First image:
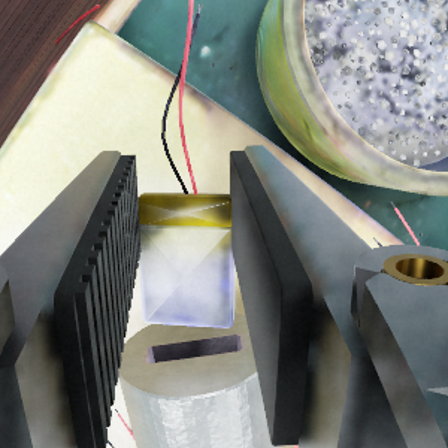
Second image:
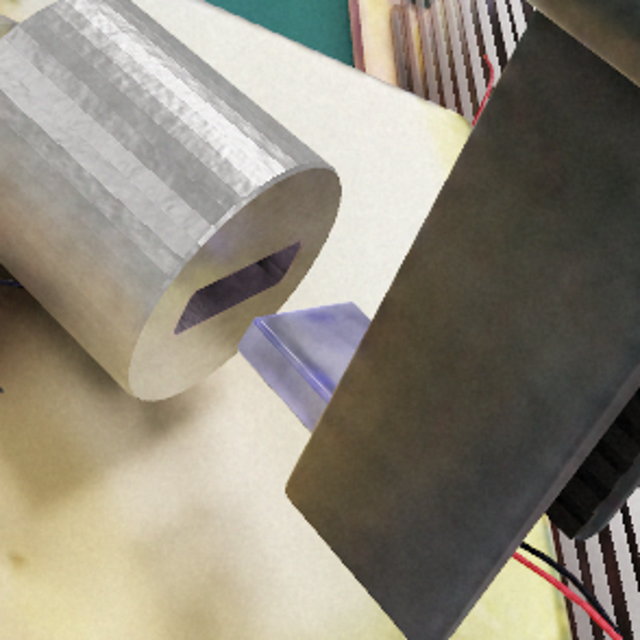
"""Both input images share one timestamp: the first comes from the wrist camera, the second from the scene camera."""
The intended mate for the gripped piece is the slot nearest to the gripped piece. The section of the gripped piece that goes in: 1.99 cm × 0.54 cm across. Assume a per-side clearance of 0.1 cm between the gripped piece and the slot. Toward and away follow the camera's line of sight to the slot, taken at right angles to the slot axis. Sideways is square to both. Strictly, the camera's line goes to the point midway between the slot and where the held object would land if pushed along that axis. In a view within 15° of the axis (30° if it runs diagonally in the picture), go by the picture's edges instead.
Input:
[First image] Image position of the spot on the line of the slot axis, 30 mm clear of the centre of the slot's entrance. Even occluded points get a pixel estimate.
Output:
(173, 227)

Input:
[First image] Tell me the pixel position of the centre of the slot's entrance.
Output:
(194, 348)

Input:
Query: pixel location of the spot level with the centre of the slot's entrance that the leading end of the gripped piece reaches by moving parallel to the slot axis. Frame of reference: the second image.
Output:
(245, 277)

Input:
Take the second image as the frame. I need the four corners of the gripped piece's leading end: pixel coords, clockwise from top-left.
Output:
(252, 313), (352, 296), (330, 328), (229, 349)

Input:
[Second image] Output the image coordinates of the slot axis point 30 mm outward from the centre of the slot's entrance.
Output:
(427, 458)

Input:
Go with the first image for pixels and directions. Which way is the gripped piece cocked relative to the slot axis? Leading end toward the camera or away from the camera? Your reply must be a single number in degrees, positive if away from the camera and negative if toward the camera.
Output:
1

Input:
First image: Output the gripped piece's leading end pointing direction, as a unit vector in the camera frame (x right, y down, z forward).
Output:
[0.04, 0.94, 0.34]

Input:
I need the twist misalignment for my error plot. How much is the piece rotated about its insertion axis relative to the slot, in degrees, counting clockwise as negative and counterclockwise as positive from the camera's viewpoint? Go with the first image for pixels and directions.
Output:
-11°

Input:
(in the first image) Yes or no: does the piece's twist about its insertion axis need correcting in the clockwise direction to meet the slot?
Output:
No

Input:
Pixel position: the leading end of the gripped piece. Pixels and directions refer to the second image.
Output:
(293, 321)

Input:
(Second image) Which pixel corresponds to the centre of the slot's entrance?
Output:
(240, 286)

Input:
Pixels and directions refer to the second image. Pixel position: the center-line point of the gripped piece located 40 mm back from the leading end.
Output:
(543, 587)

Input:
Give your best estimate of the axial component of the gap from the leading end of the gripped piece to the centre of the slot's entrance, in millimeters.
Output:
8.2 mm

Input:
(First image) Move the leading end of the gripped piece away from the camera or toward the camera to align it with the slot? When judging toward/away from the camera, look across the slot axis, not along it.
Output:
Away

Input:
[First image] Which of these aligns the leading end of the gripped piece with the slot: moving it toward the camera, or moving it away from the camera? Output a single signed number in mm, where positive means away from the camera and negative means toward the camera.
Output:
1.5

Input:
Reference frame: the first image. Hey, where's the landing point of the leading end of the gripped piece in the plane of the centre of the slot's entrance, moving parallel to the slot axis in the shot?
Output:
(193, 352)

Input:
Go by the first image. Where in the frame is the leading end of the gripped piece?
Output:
(188, 321)

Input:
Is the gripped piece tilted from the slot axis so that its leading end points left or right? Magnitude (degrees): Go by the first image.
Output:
Left, 7°

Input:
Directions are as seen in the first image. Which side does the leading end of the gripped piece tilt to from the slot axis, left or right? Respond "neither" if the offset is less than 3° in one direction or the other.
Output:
Left

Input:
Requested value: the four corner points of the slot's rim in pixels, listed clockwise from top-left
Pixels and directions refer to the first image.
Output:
(147, 346), (239, 333), (243, 350), (146, 363)

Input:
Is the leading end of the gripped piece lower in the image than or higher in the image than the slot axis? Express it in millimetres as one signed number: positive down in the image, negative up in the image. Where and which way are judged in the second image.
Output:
-1.2

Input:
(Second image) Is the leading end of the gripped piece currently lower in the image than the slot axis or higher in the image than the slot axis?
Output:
Higher

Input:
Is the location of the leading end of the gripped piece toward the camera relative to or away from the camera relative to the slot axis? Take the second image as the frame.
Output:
Toward

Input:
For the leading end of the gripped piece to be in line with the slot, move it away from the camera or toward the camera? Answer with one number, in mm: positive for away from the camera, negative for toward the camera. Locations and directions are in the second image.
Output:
0.9
